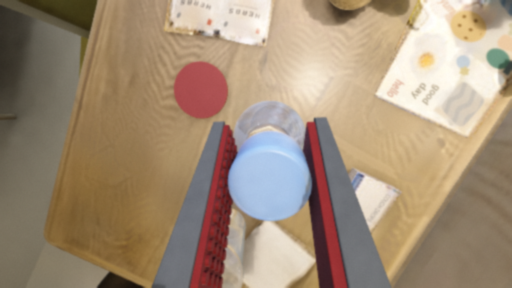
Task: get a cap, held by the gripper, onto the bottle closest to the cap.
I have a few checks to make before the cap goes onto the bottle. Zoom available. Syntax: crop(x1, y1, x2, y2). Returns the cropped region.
crop(210, 120, 320, 230)
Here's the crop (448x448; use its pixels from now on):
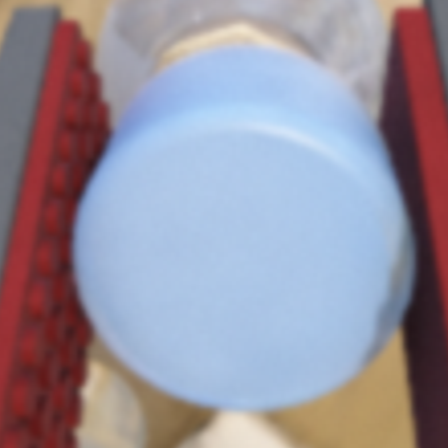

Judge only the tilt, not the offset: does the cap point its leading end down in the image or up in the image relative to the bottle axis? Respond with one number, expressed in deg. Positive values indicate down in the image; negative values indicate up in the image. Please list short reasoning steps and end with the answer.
Leading end at [246, 176]
20 mm back along its center line: [239, 261]
If it were straight, that would be at [241, 234]
The difference has a component of 27.8 px down in the image
At about 10.51 px/mm, that's 27.8 / 10.51 = 2.6 mm
Its tail end leans asin(2.6 / 20) = 7° that way, so its leading end points up in the image
Answer: -7

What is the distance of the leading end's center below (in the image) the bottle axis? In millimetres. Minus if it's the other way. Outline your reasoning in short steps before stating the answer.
Leading end at [246, 176], bottle at [229, 134]
Gap along the axis ≈ 13.3 mm
Pushed straight on, it lands at [248, 150]
Its miss has a component of 15.9 px down in the image
Scale that way ≈ 7.43 px/mm
Offset = 15.9 / 7.43 = 2.1 mm
Answer: 2.1

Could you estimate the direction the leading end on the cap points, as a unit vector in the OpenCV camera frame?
[0.10, -0.29, 0.95]

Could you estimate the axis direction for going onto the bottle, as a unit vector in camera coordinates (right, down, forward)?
[0.09, -0.16, 0.98]
